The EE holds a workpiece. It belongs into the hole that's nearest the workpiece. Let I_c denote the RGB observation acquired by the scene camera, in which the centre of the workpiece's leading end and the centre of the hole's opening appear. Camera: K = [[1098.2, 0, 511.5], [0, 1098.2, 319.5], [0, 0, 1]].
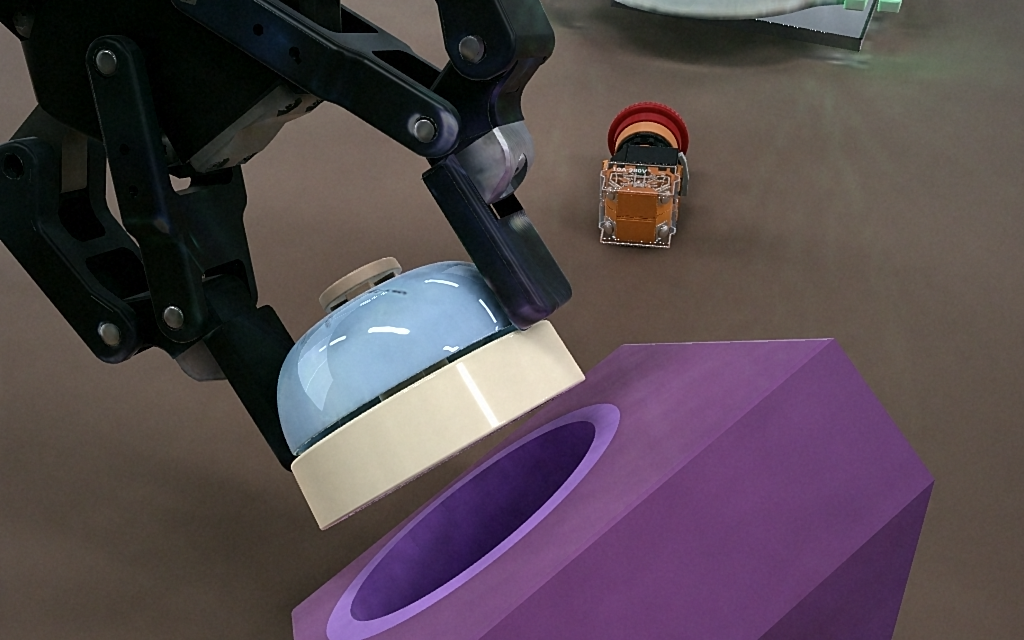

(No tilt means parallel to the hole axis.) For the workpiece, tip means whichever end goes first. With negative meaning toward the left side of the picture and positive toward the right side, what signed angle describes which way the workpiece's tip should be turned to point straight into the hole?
+8°
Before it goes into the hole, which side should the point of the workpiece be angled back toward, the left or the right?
It should be angled back toward the right.
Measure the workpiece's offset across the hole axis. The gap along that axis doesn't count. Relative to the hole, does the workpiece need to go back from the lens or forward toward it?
Back from the lens, 2 mm.
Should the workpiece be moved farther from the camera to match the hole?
Yes
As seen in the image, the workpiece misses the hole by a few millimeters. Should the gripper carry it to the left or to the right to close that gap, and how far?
To the left, 5 mm
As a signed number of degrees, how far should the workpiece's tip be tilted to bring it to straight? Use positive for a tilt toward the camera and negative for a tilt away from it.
-10°
